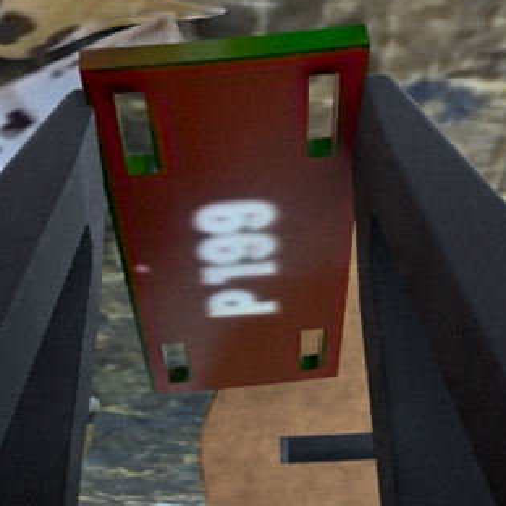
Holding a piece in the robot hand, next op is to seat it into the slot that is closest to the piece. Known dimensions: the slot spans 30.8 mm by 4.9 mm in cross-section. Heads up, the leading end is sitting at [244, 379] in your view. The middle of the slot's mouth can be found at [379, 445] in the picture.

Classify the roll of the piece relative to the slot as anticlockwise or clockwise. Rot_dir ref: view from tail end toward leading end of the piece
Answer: Anticlockwise
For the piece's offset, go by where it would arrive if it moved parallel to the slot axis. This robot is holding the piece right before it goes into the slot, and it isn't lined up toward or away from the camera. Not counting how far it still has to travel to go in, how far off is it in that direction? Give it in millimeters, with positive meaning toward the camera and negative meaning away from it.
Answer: -2.7 mm
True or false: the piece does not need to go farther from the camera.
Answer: True
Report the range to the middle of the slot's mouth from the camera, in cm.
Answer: 19.3 cm
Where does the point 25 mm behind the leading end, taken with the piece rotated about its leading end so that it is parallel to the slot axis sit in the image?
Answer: [237, 309]
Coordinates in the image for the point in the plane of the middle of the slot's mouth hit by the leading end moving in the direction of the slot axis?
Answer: [250, 430]
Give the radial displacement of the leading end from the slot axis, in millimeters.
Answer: 22.1
